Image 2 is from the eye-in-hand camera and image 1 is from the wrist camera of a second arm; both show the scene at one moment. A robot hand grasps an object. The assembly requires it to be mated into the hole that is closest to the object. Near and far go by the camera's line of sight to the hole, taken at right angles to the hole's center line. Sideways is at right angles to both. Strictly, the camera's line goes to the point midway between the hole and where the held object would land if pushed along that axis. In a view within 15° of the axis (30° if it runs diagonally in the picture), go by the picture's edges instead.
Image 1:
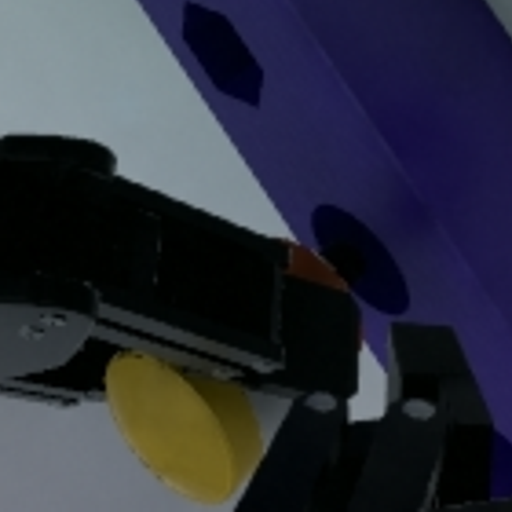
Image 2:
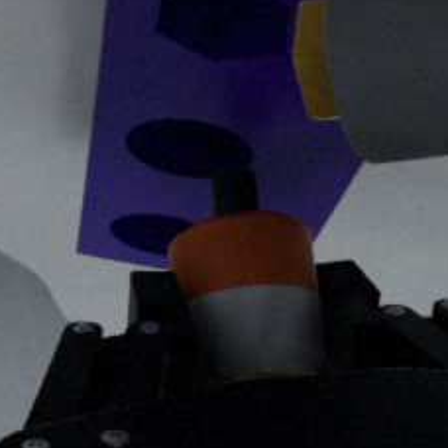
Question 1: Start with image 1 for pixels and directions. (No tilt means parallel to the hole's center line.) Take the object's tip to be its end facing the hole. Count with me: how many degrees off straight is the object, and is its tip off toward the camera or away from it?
13 degrees, away from the camera.
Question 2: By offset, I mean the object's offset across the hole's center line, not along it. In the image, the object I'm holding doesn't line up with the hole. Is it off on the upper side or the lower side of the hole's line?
upper
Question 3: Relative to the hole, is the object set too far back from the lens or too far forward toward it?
Too far forward toward the lens, 10 mm.
